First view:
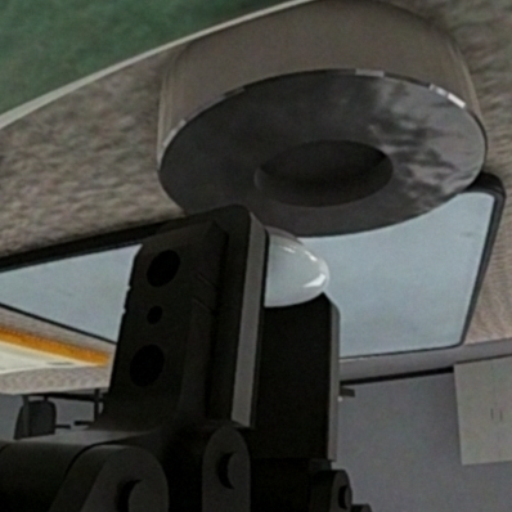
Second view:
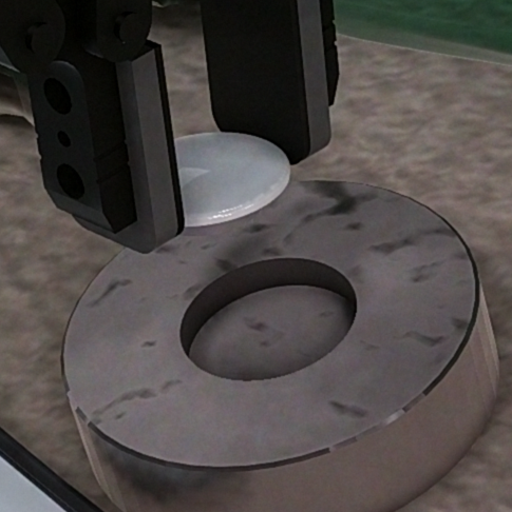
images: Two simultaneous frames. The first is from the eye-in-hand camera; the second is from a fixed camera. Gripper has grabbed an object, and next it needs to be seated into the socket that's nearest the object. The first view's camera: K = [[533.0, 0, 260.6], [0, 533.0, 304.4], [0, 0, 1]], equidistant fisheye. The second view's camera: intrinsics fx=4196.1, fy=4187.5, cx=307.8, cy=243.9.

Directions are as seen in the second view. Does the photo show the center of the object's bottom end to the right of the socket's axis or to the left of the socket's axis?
left
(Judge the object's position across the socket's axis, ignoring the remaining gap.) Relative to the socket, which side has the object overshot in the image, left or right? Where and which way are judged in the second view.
Left
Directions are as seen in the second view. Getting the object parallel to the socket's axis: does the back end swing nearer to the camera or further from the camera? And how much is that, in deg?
nearer, 10.0°
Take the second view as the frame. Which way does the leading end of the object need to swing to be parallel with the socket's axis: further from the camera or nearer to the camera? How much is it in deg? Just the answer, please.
further, 10.0°
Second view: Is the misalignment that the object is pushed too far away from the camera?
Yes
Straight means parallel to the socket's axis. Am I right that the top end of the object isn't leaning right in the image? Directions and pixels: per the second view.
No
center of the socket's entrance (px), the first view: (324, 177)
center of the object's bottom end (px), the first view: (260, 249)
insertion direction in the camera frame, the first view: [-0.04, -0.97, 0.26]
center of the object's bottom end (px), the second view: (206, 207)
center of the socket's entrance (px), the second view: (268, 318)
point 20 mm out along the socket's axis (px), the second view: (242, 229)
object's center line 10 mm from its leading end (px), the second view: (198, 155)
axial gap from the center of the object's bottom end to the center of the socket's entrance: 15.3 mm
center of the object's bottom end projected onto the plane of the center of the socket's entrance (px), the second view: (226, 274)
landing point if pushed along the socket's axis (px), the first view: (257, 184)
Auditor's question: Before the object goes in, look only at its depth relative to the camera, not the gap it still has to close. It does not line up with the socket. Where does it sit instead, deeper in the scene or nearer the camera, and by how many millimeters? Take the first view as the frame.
Deeper in the scene, 1.5 mm
